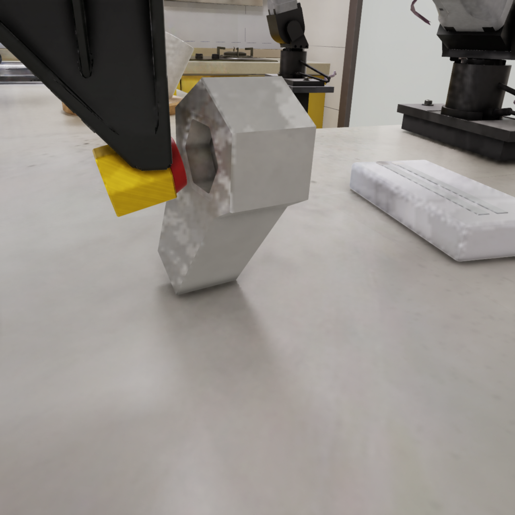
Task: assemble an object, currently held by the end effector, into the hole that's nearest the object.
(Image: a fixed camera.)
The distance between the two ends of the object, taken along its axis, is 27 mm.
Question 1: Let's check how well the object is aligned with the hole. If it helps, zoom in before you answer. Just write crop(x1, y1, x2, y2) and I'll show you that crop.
crop(90, 70, 290, 270)
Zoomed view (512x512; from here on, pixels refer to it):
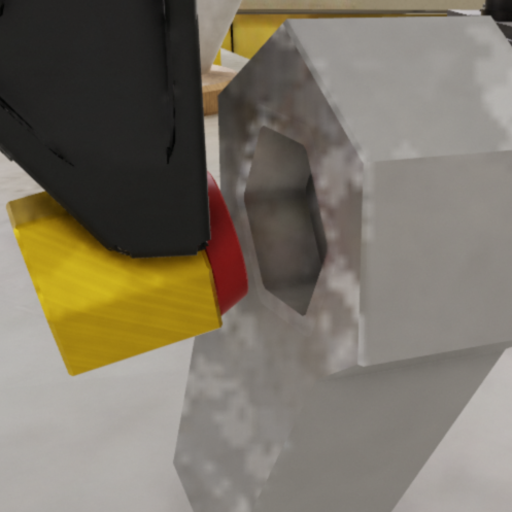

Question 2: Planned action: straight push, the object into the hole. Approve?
Not yet. Tilt the object's rear end 10.8° up in the image and 13.5° toward the camera, pivoting on its leading end. Move the object 4.4 mm toward the camera. Then guide it straight in.

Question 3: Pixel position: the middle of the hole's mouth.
(283, 221)

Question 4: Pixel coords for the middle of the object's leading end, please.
(226, 232)

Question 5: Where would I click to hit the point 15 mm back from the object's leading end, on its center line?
(123, 264)

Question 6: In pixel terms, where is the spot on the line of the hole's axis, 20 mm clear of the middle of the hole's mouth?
(145, 235)

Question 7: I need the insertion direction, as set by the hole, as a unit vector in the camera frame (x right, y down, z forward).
[0.85, -0.20, 0.48]

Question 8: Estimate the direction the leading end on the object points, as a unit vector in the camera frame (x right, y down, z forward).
[0.91, -0.34, 0.23]

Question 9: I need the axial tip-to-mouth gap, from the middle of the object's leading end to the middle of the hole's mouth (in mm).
6.8

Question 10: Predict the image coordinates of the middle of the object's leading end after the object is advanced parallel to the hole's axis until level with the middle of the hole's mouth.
(271, 227)
